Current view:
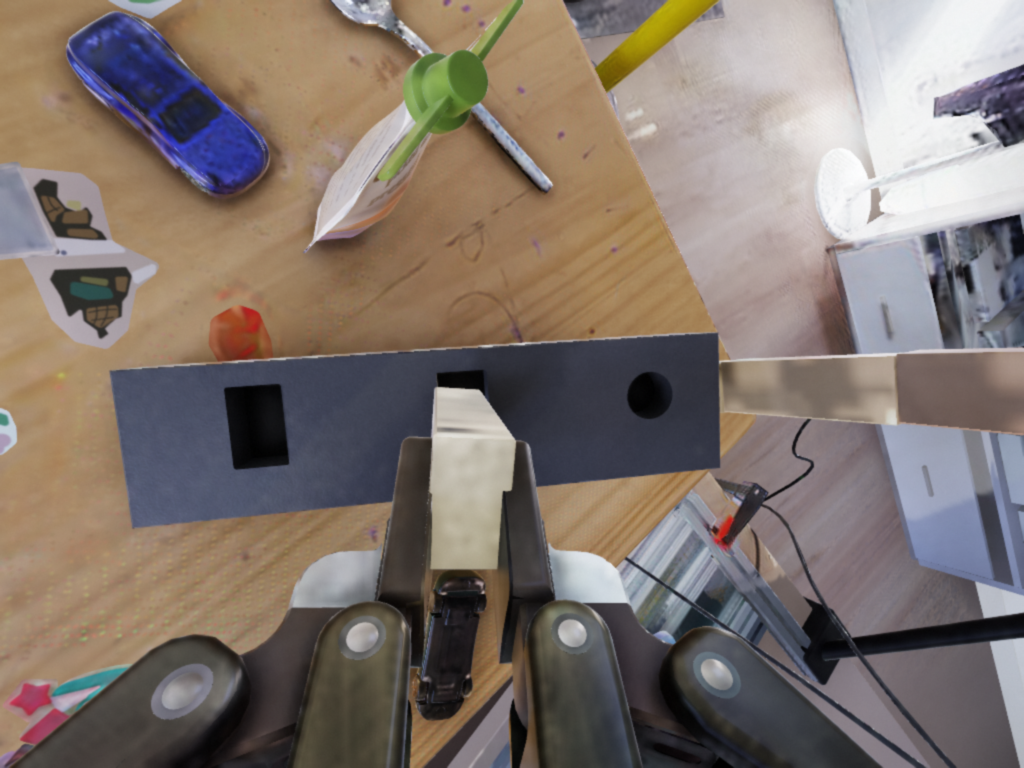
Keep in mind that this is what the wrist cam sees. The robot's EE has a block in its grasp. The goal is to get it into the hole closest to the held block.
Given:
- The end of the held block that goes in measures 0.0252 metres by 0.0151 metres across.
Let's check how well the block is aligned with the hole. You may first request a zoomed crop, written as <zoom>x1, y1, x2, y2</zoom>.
<zoom>320, 290, 570, 540</zoom>
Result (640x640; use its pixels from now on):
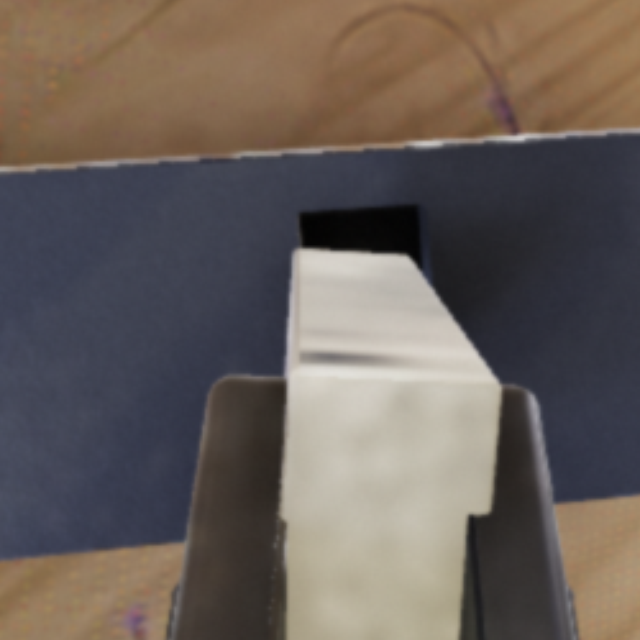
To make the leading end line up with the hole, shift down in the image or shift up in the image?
up
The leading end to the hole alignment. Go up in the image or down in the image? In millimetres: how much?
3.3 mm up
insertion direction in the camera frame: [-0.14, -0.10, 0.99]
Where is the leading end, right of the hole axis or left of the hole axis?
left
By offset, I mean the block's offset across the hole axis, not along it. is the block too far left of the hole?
yes
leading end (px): (345, 346)
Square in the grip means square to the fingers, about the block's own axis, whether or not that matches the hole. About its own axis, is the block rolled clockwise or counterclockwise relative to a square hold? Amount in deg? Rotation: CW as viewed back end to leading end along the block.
1° clockwise
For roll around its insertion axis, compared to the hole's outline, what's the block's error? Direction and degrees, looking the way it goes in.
Clockwise 8°
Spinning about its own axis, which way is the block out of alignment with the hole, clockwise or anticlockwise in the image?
It's out clockwise.
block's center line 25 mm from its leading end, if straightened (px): (351, 387)
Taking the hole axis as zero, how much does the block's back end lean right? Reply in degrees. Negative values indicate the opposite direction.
1
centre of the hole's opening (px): (369, 308)
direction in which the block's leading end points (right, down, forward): [-0.16, -0.12, 0.98]
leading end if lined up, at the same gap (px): (373, 320)
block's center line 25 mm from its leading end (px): (354, 392)
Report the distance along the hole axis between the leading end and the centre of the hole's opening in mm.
Can't tell exactly from nearly end-on: probably 6 to 24 mm. A look from the side would settle it.
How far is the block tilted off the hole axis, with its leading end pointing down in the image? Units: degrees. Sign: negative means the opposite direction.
-1
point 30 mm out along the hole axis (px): (381, 346)
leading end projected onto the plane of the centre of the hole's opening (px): (343, 332)
